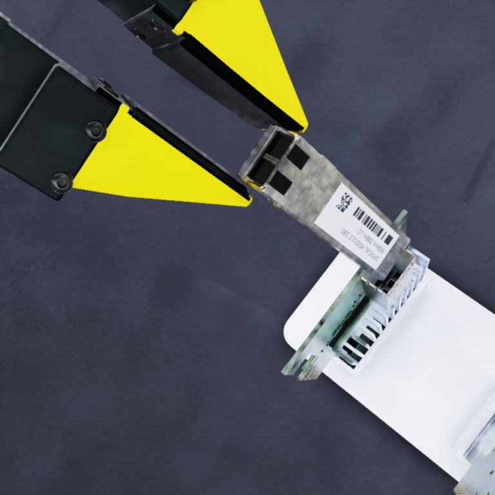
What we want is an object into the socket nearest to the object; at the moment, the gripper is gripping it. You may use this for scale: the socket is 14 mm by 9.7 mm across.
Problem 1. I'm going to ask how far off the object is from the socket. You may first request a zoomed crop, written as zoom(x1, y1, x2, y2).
zoom(215, 100, 495, 380)
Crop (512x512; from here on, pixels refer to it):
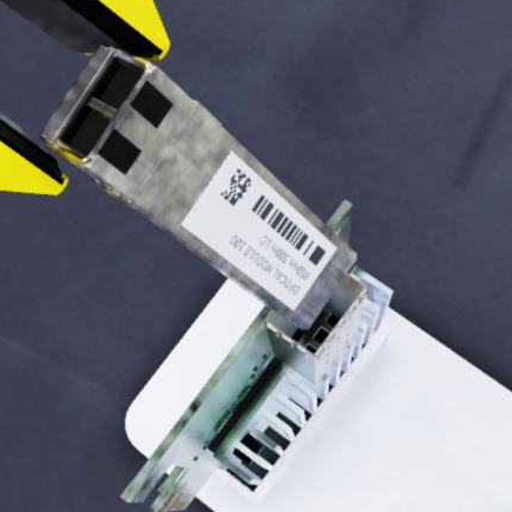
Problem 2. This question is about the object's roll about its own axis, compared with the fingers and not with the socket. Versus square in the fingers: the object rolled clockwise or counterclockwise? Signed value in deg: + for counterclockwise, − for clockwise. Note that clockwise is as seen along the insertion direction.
1
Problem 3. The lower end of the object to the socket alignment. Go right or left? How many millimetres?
0.2 mm right
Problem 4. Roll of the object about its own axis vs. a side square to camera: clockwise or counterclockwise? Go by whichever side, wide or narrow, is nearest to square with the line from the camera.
counterclockwise
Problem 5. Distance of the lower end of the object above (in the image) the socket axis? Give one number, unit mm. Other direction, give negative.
0.1
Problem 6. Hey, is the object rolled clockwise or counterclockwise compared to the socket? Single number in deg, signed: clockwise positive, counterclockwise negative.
-1
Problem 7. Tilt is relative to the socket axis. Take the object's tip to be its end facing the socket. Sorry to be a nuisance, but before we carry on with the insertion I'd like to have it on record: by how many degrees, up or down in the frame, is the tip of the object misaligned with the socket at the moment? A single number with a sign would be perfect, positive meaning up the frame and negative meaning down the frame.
-12°
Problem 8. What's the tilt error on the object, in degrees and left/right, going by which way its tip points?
23° right
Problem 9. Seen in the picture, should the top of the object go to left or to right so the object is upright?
right
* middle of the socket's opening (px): (314, 303)
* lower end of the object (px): (312, 282)
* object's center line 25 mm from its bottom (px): (233, 216)
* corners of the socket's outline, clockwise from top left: (315, 253), (365, 286), (314, 354), (265, 320)
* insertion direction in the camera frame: [0.23, 0.20, 0.95]
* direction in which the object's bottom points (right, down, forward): [0.59, 0.36, 0.72]
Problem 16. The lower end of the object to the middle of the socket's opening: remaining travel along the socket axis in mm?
Unclear when looking along the axis: roughly 15 to 35 mm. A look from the side would settle it.
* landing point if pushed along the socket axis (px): (313, 303)
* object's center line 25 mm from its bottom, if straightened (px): (311, 245)
